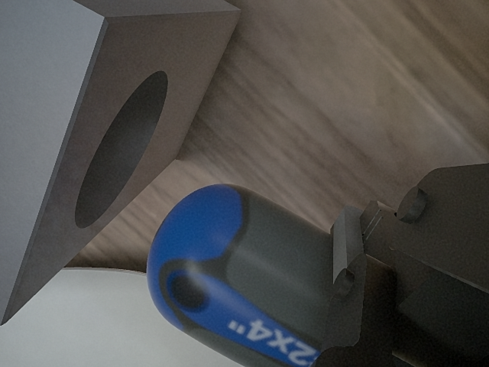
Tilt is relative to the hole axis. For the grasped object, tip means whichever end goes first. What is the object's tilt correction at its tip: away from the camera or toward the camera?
The tip needs 4.9° toward the camera.

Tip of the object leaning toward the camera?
No

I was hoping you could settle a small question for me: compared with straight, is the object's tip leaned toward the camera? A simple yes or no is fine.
No

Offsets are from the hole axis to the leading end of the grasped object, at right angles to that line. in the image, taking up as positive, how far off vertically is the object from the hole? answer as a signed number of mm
-12.3 mm
